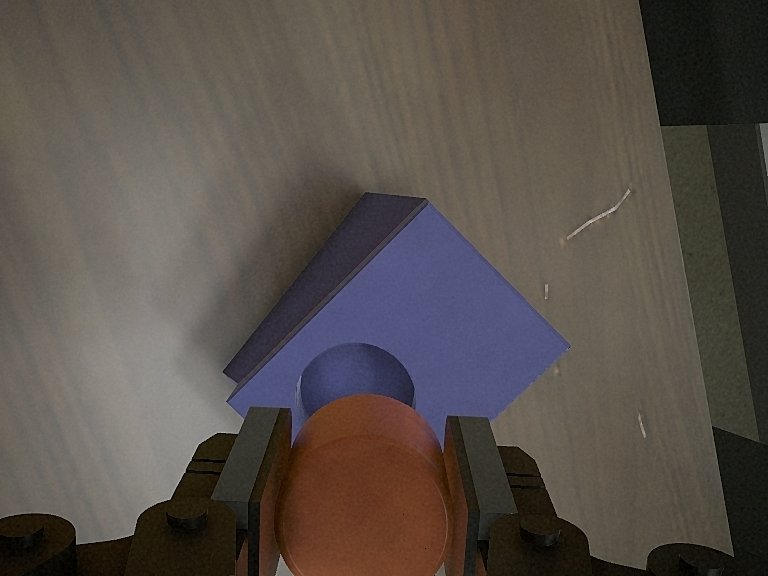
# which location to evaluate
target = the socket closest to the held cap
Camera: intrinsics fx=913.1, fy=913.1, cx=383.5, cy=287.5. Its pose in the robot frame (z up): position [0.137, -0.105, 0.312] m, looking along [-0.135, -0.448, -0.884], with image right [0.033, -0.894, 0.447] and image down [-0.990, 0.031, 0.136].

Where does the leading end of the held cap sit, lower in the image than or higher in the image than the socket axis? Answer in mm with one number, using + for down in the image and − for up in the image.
-10.4
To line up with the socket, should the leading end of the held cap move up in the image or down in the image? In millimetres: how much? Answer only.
Down, 10.4 mm
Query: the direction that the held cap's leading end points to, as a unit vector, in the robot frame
[0.01, -0.44, -0.90]
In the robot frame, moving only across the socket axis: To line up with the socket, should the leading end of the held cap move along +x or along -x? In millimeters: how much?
-x, 10.5 mm
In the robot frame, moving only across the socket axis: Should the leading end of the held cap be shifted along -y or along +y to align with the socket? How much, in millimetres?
+y, 4.3 mm
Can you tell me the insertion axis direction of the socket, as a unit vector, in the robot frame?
[0.00, -0.45, -0.89]
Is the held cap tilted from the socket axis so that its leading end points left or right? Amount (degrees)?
Left, 1 degree
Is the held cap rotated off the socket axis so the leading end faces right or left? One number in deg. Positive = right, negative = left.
-1
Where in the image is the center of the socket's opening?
[355, 402]
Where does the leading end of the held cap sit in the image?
[366, 469]
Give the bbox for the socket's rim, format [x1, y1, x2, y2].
[294, 342, 416, 460]
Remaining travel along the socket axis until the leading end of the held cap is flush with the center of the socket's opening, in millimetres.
84.4 mm
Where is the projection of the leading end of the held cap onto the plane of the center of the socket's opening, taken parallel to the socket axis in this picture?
[374, 364]
